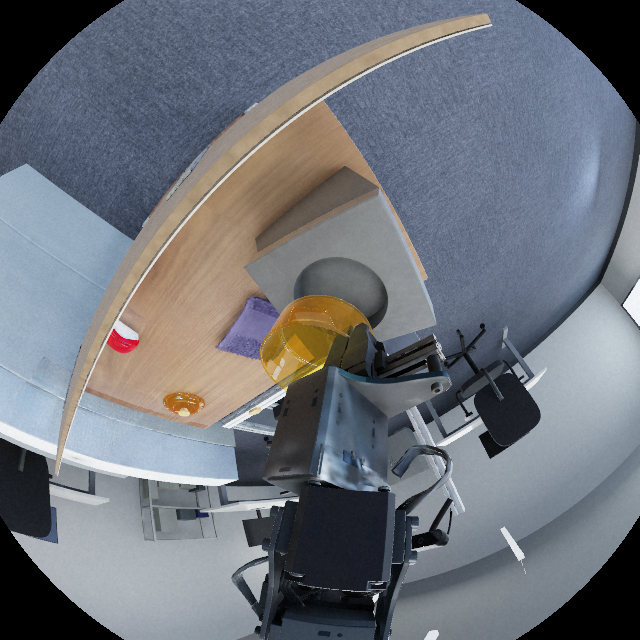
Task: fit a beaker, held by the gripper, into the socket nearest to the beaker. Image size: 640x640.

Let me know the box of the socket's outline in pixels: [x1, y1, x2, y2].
[293, 257, 387, 336]
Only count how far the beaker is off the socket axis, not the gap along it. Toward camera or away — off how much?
18.4 mm away from the camera.
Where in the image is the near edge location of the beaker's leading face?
(336, 296)
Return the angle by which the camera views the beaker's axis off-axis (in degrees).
42
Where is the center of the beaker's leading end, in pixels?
(325, 335)
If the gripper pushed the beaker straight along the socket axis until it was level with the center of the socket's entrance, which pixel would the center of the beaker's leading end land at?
(330, 315)
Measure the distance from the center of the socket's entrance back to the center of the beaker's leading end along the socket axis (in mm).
26.8
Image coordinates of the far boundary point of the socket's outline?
(329, 334)
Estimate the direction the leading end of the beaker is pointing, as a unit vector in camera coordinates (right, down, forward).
[0.21, -0.59, 0.78]
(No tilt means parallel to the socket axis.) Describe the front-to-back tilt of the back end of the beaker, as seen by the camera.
Leaning toward the camera
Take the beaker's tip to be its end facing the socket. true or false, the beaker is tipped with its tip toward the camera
false
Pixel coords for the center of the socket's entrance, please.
(339, 301)
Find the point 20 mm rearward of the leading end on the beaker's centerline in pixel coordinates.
(319, 351)
